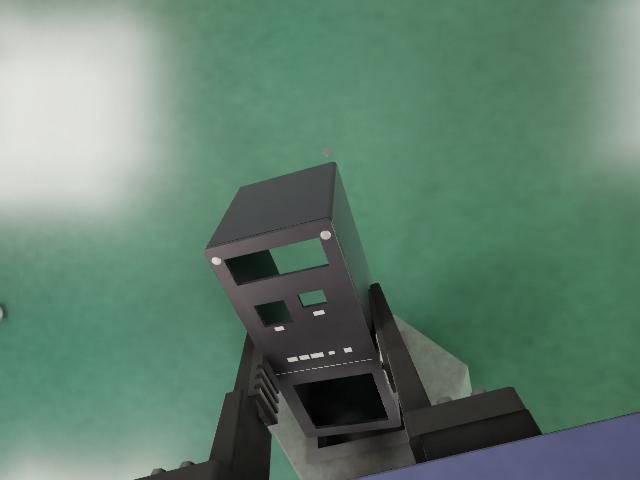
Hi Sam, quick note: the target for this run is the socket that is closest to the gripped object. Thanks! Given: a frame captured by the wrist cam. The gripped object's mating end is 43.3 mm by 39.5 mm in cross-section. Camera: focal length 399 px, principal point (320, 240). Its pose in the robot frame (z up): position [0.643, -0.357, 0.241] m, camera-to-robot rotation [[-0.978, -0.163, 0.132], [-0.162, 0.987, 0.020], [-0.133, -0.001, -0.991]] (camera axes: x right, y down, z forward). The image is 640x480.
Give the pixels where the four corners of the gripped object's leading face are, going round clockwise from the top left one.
(314, 356), (392, 343), (402, 426), (306, 438)
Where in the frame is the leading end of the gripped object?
(352, 387)
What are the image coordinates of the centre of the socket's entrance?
(360, 389)
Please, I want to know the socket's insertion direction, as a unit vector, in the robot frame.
[-0.36, 0.76, -0.54]
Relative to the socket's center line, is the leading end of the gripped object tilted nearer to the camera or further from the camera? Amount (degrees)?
1° nearer
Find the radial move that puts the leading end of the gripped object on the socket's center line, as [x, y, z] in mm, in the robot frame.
[-2.2, -1.7, -1.0]
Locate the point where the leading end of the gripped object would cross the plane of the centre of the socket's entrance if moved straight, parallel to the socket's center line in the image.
(355, 393)
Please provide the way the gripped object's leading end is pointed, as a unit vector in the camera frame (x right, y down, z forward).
[0.30, 0.82, 0.49]
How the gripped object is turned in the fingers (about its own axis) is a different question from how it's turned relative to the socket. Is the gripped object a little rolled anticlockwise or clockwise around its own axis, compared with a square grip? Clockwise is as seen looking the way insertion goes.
Clockwise
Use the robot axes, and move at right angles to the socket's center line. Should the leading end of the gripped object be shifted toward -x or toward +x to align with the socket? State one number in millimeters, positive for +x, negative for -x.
-2.2
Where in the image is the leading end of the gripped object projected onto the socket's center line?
(358, 383)
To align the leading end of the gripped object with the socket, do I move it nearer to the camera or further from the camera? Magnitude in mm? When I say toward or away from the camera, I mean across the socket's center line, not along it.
0.6 mm further
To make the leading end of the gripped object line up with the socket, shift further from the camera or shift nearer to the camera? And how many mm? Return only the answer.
0.6 mm further
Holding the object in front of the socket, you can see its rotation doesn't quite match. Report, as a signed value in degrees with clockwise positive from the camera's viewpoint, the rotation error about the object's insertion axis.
+6 degrees
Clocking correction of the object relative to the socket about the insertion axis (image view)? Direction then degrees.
CCW 6 deg
